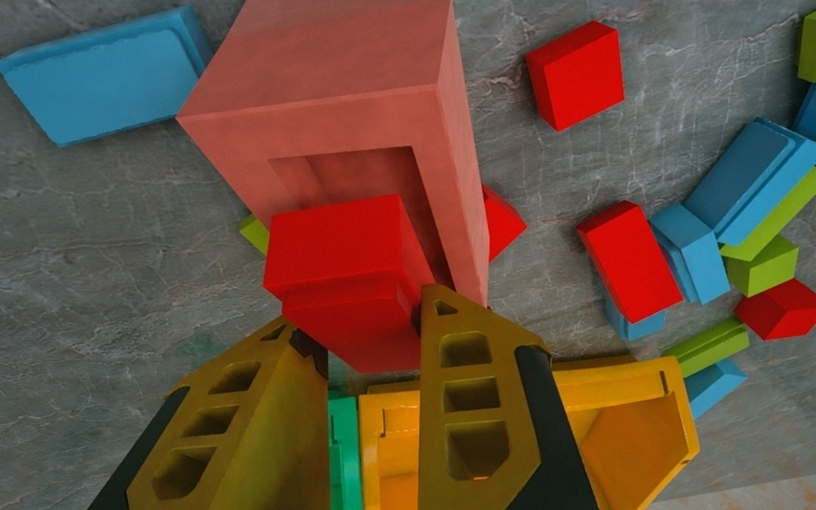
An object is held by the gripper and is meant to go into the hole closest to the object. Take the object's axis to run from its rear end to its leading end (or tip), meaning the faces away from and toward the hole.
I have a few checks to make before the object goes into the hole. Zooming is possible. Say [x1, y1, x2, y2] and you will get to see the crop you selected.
[210, 90, 520, 400]
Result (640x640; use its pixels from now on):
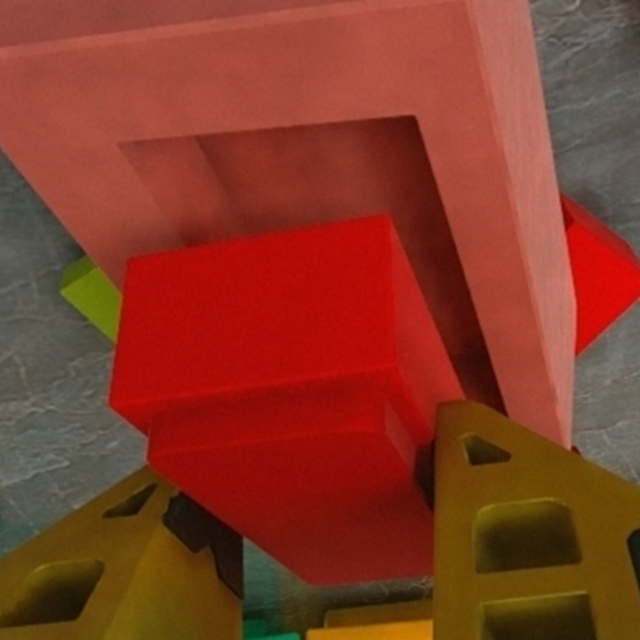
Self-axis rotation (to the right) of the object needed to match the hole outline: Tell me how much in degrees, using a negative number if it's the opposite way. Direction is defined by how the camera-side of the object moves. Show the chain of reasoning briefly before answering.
Across its leading end, its midline runs from [232, 376] to [444, 345]
Matched to the hole, that would run from [233, 377] to [443, 344]
So it's rolled about 1° to the right
Final answer: -1
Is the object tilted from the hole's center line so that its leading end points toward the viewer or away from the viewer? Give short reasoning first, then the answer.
If it were straight, the object would be seen about 59° from end-on
It's seen about 62° from end-on
Its rear end leans 62 - 59 = 3° away from the viewer, so its leading end points toward the viewer
Final answer: Toward
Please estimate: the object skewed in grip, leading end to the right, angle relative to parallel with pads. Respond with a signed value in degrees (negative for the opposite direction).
0
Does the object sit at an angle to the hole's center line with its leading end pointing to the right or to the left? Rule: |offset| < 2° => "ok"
Left
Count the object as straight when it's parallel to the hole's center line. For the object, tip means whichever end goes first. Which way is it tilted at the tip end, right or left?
left
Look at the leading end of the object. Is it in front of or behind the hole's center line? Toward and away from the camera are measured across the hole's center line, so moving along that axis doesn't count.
Behind
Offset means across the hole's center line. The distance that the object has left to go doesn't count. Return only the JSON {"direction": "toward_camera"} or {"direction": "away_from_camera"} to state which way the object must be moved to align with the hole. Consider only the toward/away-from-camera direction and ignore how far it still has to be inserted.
{"direction": "toward_camera"}
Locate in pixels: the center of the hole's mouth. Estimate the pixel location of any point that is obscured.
[347, 307]
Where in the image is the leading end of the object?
[336, 361]
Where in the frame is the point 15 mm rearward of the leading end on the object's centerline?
[336, 459]
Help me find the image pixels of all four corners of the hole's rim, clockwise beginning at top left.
[115, 142], [415, 114], [511, 424], [306, 424]
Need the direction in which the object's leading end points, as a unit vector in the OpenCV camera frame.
[-0.04, -0.87, 0.49]
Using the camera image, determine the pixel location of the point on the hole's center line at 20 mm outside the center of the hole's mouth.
[321, 430]
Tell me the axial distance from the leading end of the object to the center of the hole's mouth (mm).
6.9
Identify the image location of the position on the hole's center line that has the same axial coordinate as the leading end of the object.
[338, 347]
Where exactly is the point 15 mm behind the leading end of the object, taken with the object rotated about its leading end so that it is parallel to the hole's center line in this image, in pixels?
[316, 455]
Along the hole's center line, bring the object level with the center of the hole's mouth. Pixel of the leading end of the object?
[344, 321]
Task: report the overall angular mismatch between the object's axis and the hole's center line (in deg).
11
